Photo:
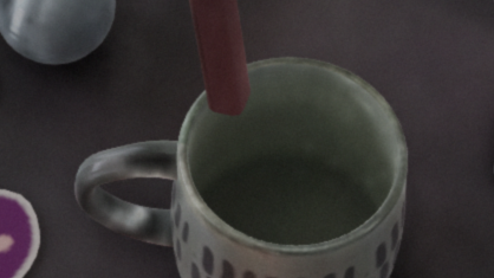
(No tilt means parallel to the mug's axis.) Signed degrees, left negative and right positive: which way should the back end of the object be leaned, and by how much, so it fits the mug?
+7°

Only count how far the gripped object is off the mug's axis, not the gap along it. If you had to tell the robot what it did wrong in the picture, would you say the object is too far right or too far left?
I'd say it's too far left.

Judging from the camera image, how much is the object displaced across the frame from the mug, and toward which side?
27 mm toward the left

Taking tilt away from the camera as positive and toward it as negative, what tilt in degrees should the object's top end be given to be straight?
-2°

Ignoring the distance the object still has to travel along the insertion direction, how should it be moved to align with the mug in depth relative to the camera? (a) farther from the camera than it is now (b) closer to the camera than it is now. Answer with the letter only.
b

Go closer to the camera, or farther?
Closer.

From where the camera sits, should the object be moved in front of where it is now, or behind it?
in front
